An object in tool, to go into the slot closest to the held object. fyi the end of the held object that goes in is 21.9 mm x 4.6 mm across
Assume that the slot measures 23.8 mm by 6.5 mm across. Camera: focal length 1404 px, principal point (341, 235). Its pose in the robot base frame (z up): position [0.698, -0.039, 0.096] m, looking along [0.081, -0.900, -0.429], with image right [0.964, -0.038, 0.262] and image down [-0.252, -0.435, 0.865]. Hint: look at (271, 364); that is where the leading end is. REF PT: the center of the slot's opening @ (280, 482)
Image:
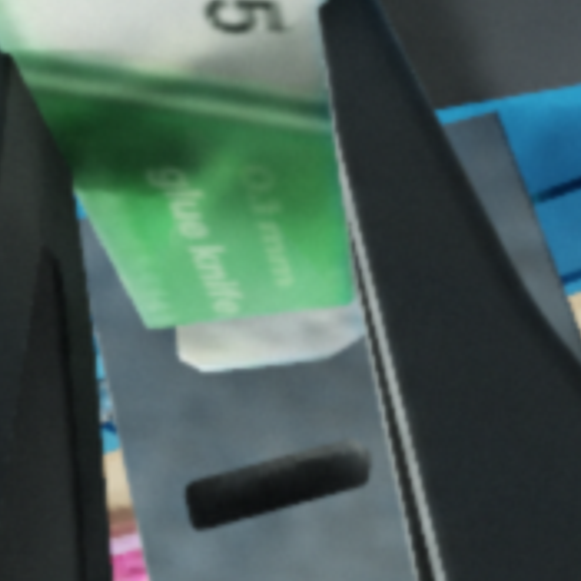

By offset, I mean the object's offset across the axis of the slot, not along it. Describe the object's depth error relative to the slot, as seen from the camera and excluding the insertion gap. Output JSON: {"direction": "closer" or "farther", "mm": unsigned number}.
{"direction": "farther", "mm": 6.4}
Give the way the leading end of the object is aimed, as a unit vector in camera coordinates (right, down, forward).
[0.04, 0.43, 0.90]
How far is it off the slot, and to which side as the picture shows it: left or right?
2.5 mm to the right
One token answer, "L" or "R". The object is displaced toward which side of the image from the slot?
R
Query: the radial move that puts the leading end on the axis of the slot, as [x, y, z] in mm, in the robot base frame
[-2.5, 0.0, 6.4]
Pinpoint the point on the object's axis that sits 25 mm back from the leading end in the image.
(248, 273)
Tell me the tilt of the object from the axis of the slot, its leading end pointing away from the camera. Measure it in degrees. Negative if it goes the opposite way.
0
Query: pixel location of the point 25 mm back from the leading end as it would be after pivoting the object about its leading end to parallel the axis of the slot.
(249, 272)
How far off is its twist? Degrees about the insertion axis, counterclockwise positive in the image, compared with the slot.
-7
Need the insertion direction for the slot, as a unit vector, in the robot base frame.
[0.00, -1.00, 0.00]
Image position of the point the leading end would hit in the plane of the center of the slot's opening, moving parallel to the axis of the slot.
(286, 430)
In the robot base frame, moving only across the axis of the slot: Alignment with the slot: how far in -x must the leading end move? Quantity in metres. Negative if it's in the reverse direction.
0.0025
